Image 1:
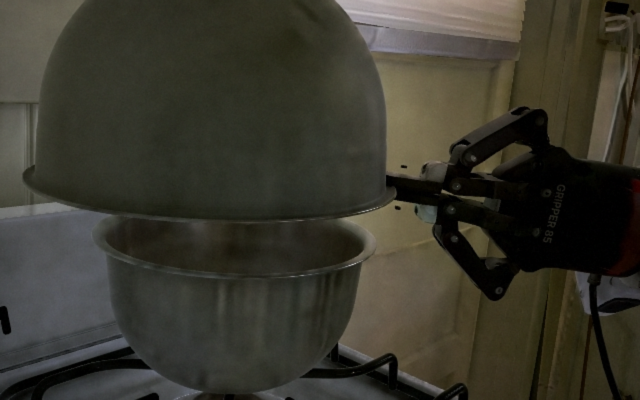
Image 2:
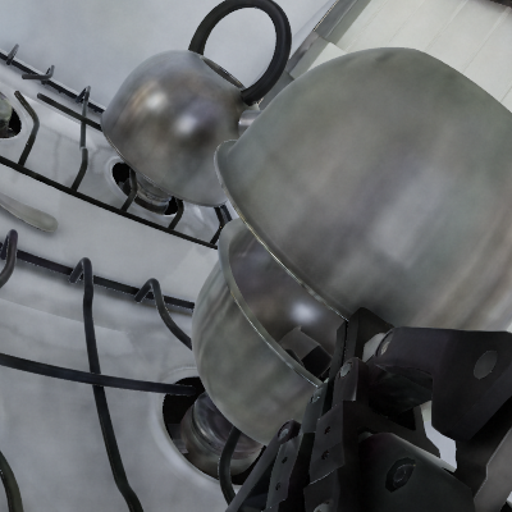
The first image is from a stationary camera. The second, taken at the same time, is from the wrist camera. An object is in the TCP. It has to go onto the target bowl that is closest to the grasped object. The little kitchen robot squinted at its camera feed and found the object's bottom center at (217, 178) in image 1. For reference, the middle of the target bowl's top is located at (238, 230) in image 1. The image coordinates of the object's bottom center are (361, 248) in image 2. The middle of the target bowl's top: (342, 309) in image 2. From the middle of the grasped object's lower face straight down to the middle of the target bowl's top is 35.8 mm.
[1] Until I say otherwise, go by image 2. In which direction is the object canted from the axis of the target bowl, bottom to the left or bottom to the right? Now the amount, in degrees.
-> 0.5 deg right
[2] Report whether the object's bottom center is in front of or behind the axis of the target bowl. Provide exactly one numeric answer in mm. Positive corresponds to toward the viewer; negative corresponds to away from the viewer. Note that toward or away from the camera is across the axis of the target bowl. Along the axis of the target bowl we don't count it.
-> -10.2
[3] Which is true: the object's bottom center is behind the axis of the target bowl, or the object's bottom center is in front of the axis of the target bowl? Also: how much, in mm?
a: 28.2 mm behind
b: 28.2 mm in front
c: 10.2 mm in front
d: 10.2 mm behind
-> d
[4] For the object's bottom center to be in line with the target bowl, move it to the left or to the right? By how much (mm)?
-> 16.4 mm right
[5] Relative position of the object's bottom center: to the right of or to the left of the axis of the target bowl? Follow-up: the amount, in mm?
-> 16.4 mm left
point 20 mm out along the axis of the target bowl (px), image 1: (239, 199)
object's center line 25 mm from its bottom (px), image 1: (219, 137)
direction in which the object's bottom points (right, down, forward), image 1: [-0.07, 0.97, 0.22]
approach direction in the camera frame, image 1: [-0.07, 0.98, 0.21]
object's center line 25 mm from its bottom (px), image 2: (386, 217)
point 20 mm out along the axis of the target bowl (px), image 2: (362, 286)
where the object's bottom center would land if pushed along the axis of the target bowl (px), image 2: (326, 288)
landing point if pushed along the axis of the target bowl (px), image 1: (215, 235)
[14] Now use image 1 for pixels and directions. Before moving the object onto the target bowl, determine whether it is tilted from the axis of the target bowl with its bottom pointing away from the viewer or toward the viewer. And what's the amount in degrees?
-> 0.5 deg away
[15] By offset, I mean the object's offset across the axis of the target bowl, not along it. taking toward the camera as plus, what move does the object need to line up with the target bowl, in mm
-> -13.2 mm
